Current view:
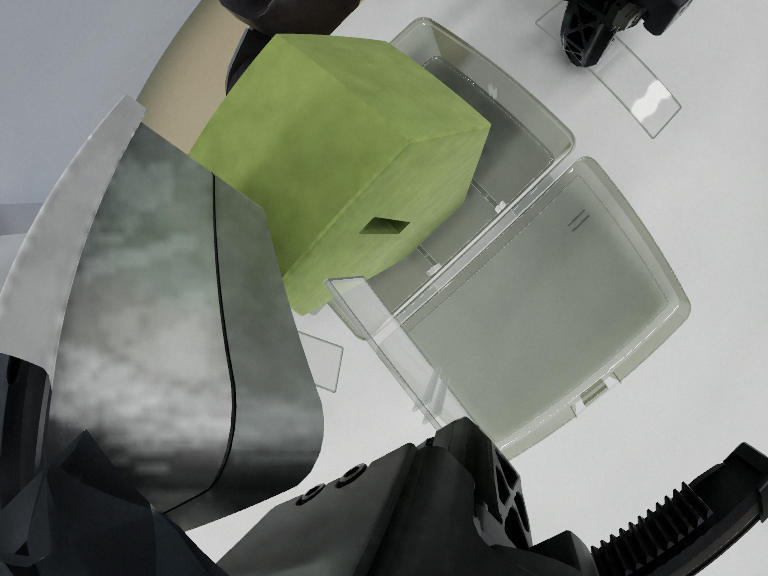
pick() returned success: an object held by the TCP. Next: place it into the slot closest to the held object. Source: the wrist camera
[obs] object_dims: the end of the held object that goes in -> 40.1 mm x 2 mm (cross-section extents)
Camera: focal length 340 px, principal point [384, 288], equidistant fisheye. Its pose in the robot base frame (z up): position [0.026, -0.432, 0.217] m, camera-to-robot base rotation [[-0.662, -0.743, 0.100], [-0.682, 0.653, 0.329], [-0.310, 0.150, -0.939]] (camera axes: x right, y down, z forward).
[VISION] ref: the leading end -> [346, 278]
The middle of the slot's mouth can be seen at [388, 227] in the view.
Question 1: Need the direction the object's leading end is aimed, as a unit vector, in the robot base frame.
[1.00, -0.07, -0.03]
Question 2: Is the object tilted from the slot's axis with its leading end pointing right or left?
right
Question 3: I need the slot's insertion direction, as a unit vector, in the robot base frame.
[1.00, 0.00, 0.00]
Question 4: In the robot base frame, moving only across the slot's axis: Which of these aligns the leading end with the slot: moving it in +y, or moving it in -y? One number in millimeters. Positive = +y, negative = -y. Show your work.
Move right ≈ 24.3 mm, along [0.00, -0.95, -0.30]
Move away from the camera ≈ -9.1 mm, along [0.00, 0.30, -0.95]
y: 24.3 × -0.95 + -9.1 × 0.3 = -25.8 mm
Answer: -25.8
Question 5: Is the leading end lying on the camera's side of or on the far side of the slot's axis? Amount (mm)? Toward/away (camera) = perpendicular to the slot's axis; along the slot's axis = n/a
far side, 9.1 mm
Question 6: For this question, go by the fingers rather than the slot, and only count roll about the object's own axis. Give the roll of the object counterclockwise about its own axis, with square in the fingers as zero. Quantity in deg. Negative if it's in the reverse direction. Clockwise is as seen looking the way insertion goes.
1
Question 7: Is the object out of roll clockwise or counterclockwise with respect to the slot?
clockwise
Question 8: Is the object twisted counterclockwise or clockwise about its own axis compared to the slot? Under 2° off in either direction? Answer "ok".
clockwise
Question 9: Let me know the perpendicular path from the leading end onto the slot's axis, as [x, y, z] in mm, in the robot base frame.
[0.0, -25.9, 1.3]
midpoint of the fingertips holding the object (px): [462, 430]
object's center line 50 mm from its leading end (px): [426, 383]
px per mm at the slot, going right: 2.8
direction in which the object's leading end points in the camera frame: [-0.60, -0.79, 0.11]
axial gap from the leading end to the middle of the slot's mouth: 1.8 mm
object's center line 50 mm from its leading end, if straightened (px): [433, 376]
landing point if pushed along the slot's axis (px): [343, 274]
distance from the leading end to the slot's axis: 25.9 mm
